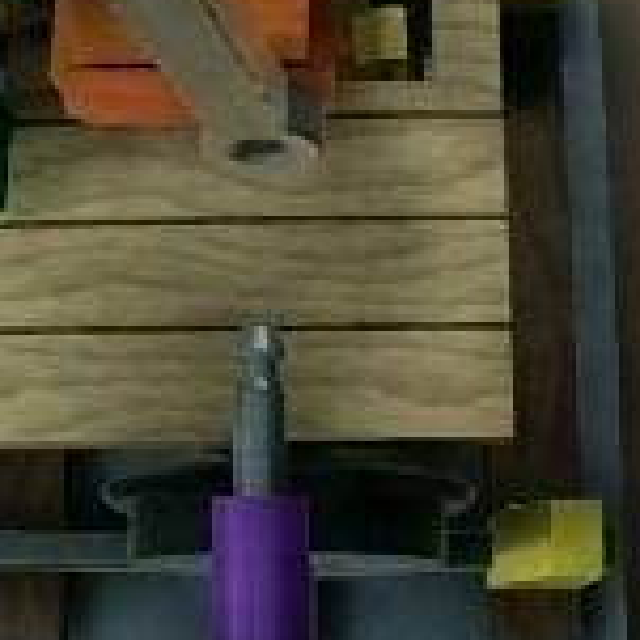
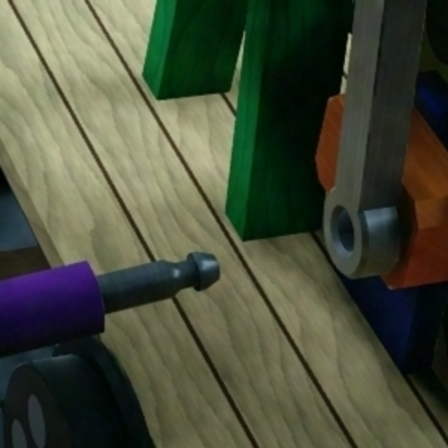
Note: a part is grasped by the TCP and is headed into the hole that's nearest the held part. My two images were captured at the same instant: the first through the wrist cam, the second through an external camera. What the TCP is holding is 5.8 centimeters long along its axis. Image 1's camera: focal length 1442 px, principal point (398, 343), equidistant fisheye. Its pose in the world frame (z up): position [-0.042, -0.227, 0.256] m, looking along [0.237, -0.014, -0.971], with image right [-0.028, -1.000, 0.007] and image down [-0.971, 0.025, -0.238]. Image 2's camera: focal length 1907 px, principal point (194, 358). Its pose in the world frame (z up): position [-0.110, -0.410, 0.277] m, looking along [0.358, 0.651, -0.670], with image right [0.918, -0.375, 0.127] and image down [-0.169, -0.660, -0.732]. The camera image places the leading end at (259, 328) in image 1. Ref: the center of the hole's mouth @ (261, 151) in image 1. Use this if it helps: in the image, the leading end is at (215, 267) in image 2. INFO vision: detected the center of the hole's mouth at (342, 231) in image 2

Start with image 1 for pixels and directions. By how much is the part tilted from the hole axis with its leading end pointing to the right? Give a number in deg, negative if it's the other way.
-1
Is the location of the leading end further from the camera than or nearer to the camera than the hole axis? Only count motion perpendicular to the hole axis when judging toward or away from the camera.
Further
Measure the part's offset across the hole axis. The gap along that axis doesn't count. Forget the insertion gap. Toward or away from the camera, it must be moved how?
Toward the camera
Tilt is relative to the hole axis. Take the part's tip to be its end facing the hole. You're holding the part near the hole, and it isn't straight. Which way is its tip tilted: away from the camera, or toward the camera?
toward
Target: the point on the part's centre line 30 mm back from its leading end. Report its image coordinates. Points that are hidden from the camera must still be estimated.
(261, 586)
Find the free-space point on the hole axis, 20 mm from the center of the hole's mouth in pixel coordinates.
(259, 314)
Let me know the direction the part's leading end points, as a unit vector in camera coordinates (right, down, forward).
[-0.01, -0.99, 0.13]
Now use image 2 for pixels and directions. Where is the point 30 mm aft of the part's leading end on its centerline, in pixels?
(27, 313)
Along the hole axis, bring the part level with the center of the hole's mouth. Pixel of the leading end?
(338, 246)
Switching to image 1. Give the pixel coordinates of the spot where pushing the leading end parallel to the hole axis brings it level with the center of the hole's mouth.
(262, 160)
